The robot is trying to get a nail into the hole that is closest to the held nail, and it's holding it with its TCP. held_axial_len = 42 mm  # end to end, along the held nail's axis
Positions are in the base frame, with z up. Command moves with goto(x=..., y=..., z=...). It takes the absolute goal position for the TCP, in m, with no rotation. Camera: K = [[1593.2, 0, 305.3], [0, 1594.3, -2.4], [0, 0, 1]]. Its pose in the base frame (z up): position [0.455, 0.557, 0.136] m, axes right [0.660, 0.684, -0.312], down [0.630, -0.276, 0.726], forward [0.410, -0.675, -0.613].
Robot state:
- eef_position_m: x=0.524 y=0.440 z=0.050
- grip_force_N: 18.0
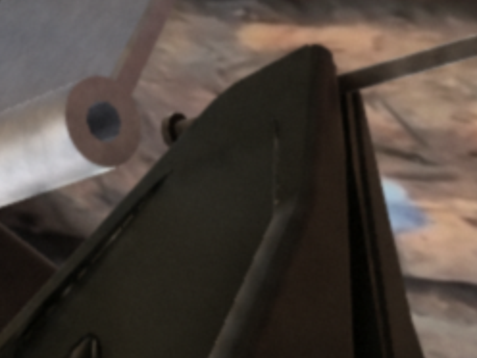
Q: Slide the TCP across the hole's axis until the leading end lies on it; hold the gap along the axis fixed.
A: goto(x=0.524, y=0.440, z=0.044)
